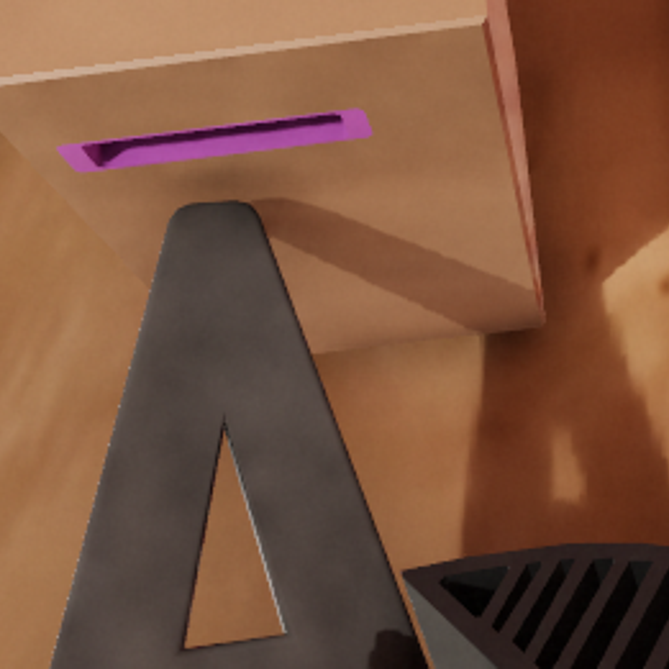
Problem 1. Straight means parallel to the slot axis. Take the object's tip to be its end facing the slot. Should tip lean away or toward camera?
away

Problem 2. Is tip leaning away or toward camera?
toward

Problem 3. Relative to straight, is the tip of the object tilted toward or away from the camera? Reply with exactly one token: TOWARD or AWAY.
TOWARD

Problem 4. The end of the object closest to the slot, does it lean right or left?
It leans left.

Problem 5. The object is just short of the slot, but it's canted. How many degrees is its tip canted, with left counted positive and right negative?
+4°

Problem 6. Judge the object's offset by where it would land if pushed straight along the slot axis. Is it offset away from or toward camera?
Away

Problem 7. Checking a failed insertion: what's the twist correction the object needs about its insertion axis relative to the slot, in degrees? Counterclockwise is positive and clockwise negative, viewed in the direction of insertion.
16°
